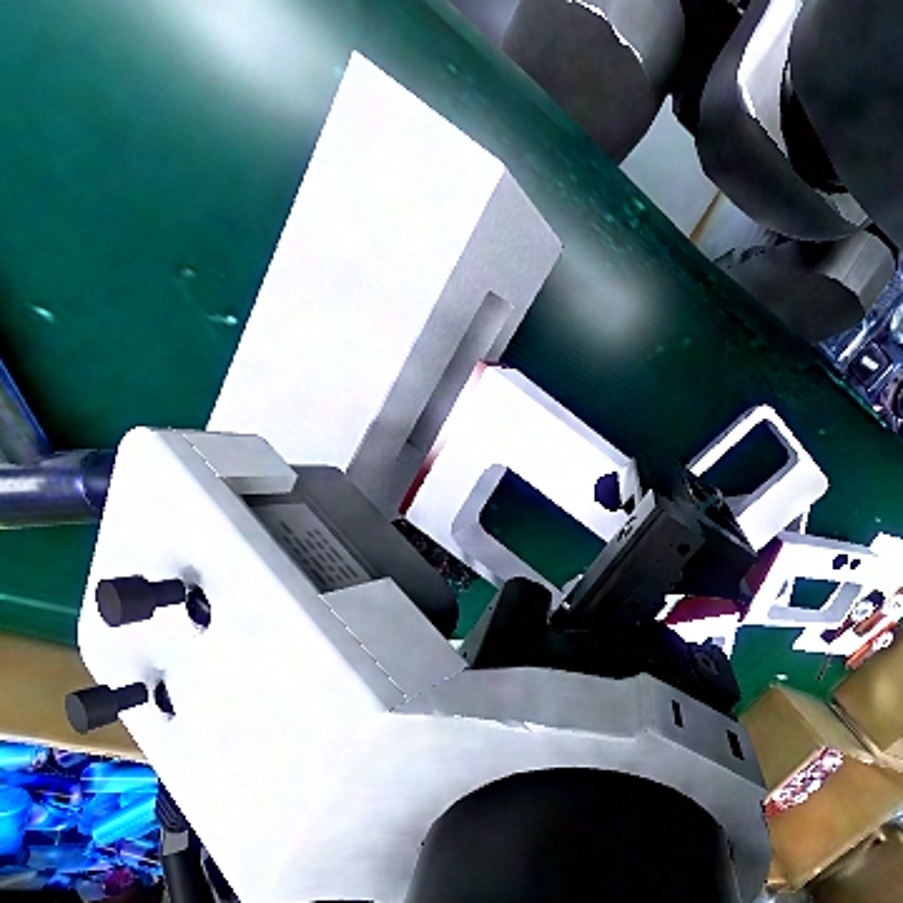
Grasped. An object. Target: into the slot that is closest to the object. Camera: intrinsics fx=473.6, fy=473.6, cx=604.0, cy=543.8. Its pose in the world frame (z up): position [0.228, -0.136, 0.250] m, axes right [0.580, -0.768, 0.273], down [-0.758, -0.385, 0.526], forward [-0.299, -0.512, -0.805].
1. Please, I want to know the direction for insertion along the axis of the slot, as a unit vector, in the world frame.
[0.00, 0.84, -0.54]

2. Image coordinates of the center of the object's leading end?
(450, 438)

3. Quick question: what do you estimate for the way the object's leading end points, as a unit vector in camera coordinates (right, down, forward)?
[-0.78, -0.62, 0.01]

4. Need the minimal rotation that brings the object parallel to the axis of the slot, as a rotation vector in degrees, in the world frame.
[1, 0, 1]

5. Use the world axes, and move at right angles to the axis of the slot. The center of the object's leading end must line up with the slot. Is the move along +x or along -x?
+x

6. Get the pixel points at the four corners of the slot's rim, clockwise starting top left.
(488, 289), (514, 306), (427, 457), (394, 462)

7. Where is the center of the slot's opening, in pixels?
(454, 384)

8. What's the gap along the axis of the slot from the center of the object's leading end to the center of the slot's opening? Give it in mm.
10 mm

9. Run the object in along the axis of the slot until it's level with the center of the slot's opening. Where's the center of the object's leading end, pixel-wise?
(428, 421)

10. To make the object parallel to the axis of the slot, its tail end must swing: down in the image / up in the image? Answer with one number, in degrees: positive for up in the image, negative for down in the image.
1

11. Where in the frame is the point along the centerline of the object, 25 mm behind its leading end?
(503, 480)

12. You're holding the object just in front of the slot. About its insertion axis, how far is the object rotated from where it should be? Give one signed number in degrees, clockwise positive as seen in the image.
-5°

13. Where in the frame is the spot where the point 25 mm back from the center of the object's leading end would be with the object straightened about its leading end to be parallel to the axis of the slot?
(504, 480)
